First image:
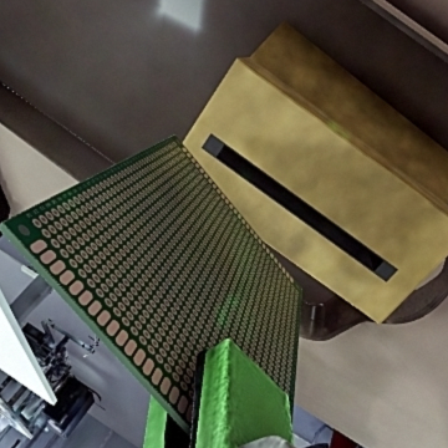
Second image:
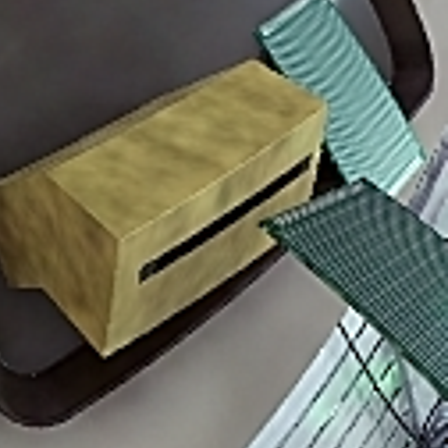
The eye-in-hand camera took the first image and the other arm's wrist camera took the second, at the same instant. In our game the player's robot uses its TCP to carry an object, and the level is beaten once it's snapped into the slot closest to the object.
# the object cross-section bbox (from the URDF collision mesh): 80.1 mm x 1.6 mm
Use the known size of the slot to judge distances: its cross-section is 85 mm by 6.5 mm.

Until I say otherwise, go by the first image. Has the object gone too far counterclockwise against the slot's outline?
No

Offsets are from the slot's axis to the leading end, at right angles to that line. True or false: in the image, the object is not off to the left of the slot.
False

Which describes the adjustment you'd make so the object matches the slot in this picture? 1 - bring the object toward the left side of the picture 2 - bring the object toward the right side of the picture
2

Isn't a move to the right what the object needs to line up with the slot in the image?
Yes
